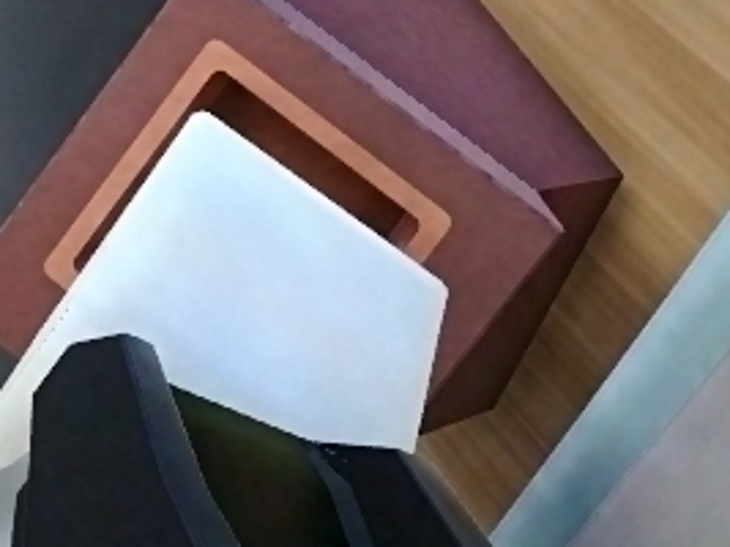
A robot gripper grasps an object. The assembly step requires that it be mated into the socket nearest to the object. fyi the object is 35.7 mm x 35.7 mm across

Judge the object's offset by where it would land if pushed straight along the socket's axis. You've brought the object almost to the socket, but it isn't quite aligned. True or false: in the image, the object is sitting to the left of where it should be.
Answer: False
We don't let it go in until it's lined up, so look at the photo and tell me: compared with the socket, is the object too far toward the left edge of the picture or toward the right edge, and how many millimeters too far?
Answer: Toward the right edge, 3.7 mm
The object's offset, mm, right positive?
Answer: 3.7 mm
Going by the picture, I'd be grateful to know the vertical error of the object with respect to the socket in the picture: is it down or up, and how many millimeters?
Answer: Down, 1.8 mm
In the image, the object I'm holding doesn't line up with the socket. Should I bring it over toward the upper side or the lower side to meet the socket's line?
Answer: upper
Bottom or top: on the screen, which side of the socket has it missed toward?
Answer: bottom
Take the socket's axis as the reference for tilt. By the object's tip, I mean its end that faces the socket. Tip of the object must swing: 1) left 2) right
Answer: 1
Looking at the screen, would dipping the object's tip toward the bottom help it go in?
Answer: Yes
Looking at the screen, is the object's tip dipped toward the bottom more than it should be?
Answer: No
